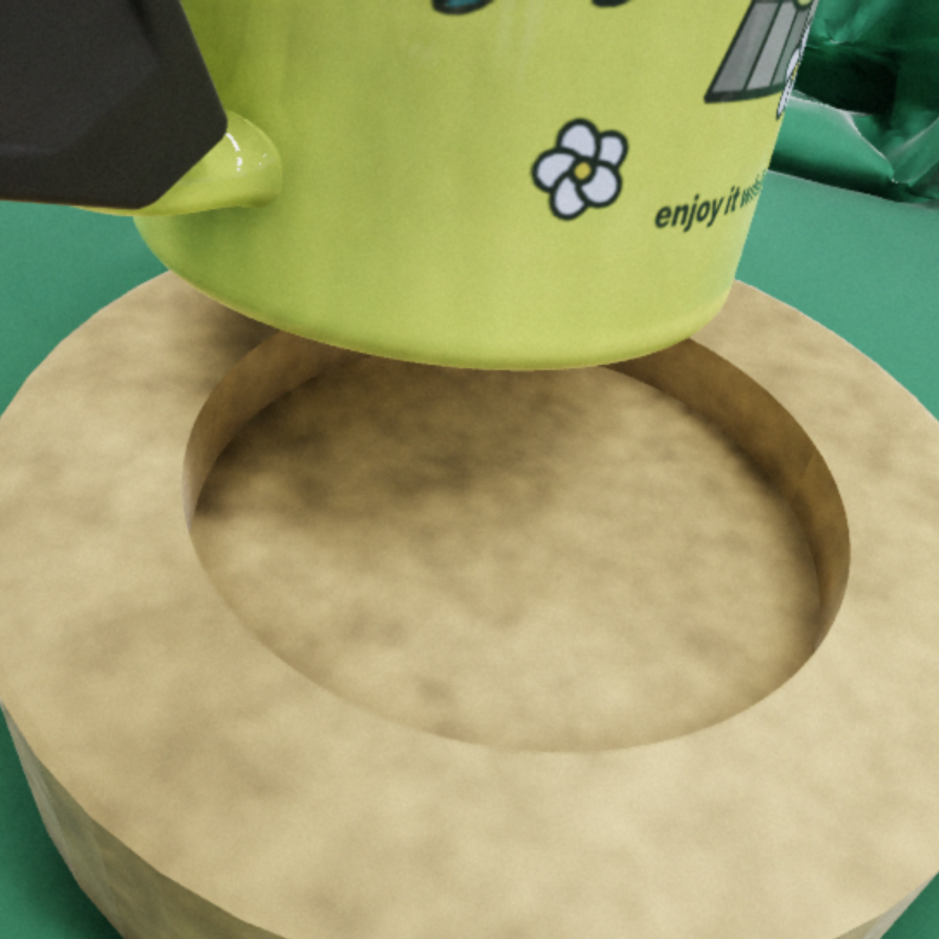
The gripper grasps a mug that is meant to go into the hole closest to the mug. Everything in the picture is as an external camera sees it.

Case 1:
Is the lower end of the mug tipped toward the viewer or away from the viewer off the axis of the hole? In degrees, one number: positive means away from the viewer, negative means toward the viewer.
-9
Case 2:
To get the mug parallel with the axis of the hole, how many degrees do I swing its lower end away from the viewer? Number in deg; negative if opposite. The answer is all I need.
+9
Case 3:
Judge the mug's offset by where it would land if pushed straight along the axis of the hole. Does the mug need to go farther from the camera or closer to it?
Closer to the camera, by 28 mm.
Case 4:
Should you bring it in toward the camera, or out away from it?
In toward the camera
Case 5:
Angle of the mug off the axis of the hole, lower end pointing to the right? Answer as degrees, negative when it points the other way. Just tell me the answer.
-1
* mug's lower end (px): (440, 237)
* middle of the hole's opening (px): (525, 465)
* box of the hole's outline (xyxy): [181, 284, 849, 749]
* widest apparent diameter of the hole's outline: 673 px
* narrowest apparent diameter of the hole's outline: 456 px
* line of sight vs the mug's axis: 69 degrees
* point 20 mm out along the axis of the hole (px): (548, 345)
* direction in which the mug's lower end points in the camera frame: [-0.16, 0.81, 0.56]
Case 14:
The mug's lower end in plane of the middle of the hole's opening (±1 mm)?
no
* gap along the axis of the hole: 17 mm
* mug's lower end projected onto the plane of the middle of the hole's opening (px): (431, 334)
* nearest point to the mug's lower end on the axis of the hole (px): (544, 365)
